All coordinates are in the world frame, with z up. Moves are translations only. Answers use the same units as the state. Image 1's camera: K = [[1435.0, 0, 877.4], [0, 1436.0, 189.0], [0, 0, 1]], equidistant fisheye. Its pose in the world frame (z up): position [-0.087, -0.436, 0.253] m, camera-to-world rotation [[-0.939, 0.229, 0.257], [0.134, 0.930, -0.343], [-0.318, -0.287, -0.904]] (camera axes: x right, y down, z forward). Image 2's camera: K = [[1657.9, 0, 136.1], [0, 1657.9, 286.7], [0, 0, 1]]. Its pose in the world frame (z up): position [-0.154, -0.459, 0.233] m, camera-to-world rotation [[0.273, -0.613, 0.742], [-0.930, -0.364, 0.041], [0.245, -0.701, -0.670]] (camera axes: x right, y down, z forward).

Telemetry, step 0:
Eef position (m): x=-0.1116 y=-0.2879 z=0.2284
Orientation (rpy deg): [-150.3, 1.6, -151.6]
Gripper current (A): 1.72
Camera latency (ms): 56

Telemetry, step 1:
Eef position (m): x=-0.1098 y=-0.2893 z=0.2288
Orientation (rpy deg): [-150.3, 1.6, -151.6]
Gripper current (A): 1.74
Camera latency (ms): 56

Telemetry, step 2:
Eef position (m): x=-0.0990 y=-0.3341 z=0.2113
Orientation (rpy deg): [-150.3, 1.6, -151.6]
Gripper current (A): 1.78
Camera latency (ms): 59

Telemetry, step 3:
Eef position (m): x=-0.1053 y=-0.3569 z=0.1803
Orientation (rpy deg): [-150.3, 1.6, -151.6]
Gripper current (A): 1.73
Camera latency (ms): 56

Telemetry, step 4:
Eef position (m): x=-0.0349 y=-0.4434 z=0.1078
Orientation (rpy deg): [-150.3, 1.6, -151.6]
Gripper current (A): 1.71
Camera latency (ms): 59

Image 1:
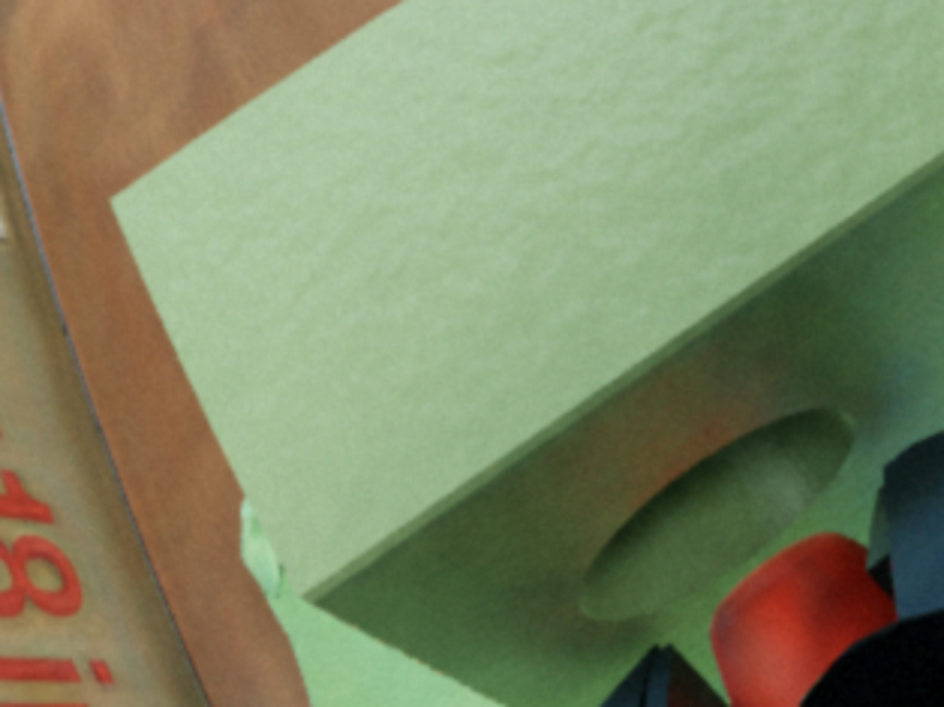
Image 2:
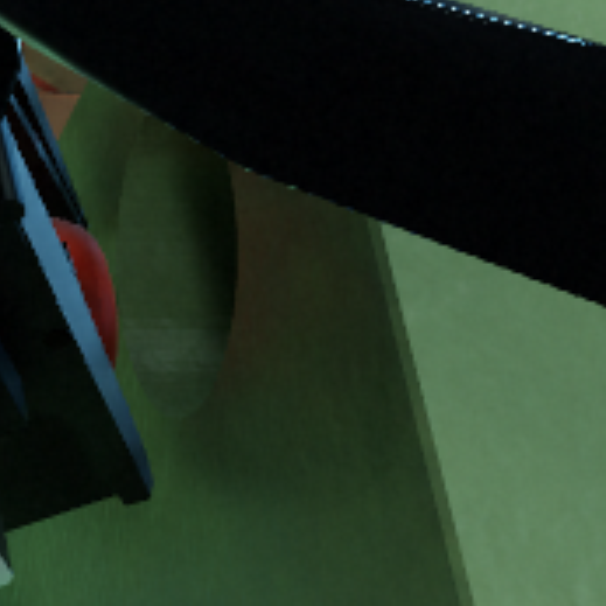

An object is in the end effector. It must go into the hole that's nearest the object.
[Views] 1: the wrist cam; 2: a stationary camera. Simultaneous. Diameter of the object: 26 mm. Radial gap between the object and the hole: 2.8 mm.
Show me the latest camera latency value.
59 ms
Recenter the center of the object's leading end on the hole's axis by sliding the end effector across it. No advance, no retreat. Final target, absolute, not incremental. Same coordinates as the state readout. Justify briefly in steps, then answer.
Now at x=-0.0349 y=-0.4434 z=0.1078
Move by x=-0.0020 y=-0.0012 z=0.0093
x: -0.0349 - 0.0020 = -0.0369
y: -0.4434 - 0.0012 = -0.4446
z: 0.1078 + 0.0093 = 0.1171
=> x=-0.0369 y=-0.4446 z=0.1171
